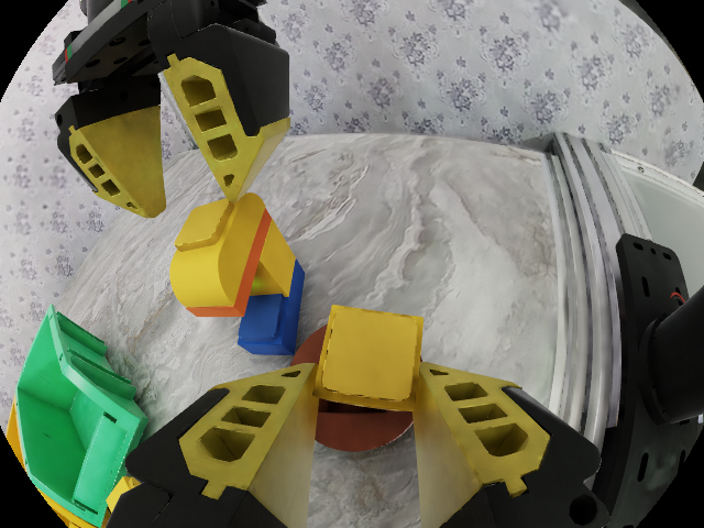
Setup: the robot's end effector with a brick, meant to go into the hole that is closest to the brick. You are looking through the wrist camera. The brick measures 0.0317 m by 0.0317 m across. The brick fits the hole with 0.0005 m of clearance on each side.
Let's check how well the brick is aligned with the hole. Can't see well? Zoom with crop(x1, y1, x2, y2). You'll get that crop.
crop(200, 300, 420, 520)
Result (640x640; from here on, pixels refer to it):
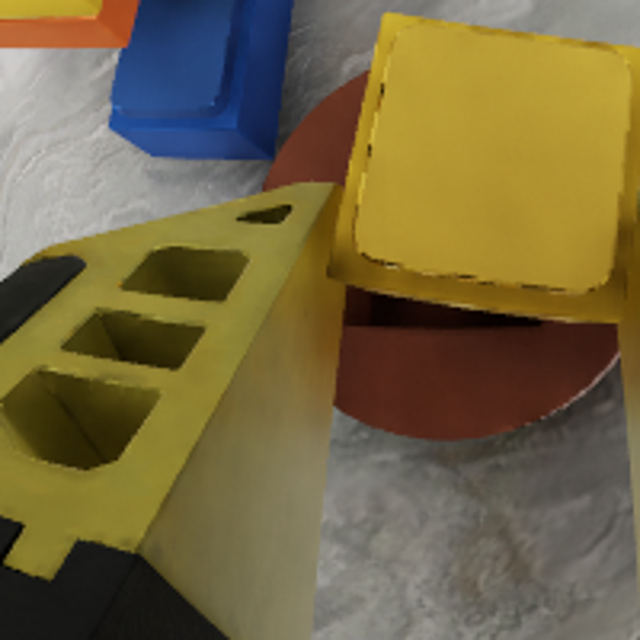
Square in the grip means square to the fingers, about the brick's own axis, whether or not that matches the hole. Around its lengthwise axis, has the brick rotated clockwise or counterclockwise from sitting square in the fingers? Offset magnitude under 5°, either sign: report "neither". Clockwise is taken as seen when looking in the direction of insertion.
clockwise
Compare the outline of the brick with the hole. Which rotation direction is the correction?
Counterclockwise
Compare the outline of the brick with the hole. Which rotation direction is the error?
Clockwise
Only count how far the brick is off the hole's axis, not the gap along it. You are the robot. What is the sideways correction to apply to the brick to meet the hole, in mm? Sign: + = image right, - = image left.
-9.3 mm
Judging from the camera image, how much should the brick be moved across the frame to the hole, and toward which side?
9.3 mm toward the left
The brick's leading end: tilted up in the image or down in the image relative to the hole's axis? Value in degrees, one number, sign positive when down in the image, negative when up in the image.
-6.0
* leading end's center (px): (489, 210)
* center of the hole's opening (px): (442, 233)
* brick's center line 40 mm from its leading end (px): (497, 160)
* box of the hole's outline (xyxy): [344, 137, 542, 326]
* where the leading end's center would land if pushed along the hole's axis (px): (497, 222)
